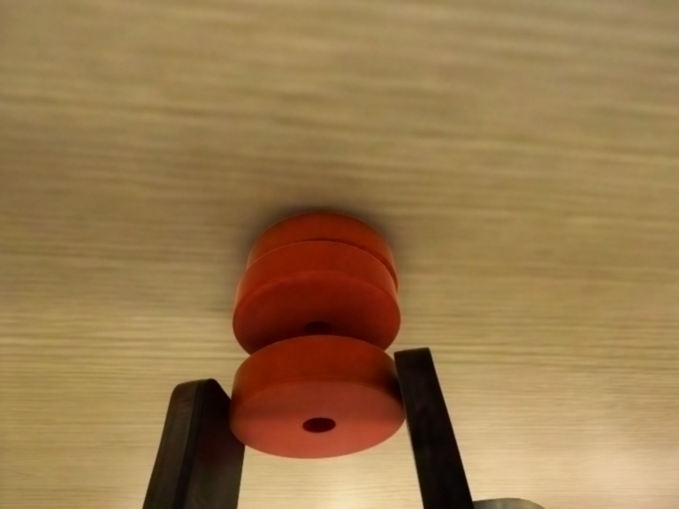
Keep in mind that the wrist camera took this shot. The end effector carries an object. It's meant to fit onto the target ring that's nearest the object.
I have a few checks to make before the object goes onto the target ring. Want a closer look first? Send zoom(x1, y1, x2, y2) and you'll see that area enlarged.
zoom(170, 179, 500, 509)
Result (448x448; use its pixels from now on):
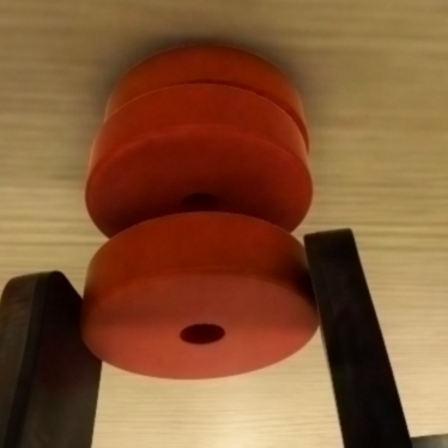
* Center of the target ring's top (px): (200, 206)
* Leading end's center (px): (200, 275)
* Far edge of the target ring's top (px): (201, 267)
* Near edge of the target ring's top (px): (199, 125)
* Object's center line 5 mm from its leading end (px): (201, 304)
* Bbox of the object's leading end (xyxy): [86, 209, 311, 326]
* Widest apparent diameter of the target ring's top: 230 px
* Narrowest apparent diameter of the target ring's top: 139 px
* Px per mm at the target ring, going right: 6.2
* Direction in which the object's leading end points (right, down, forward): [-0.06, -0.69, 0.72]
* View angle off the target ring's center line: 54°
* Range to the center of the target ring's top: 9.3 cm
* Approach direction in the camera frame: [-0.05, -0.68, 0.73]
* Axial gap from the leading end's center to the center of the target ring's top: 6.8 mm
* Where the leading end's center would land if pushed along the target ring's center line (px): (199, 239)
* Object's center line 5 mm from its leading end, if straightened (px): (200, 304)
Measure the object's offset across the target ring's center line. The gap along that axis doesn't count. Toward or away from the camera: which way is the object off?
Away from the camera
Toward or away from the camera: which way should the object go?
Toward the camera
